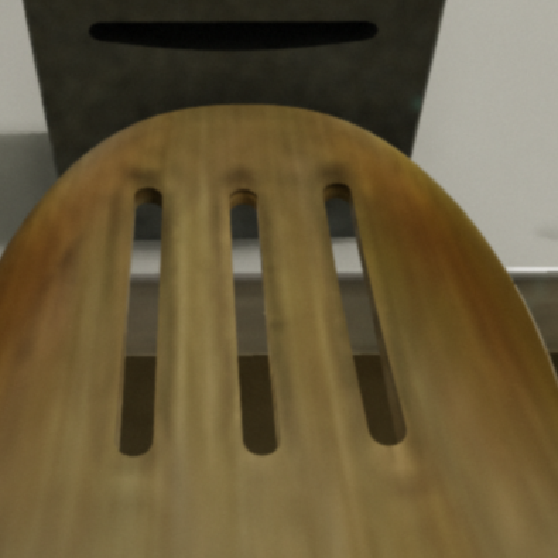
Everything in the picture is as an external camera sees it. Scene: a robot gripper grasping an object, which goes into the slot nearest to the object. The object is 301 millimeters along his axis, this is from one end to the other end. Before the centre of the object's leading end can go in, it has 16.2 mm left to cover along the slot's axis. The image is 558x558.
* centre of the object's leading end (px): [238, 107]

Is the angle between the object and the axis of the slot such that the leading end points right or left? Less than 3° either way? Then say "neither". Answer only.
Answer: neither
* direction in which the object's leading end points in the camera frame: [-0.06, -0.56, 0.83]

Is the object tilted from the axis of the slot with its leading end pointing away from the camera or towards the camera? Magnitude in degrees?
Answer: away, 9.9°

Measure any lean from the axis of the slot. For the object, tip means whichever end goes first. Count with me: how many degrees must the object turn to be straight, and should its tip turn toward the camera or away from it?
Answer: 9.9 degrees, toward the camera.
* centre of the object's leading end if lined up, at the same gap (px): [236, 106]

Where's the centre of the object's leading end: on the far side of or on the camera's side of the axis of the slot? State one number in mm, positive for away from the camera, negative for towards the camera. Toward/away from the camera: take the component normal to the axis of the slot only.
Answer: 0.3

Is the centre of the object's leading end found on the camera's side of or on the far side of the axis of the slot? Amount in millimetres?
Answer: far side, 0.3 mm
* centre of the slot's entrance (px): [234, 36]
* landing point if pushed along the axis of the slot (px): [235, 38]
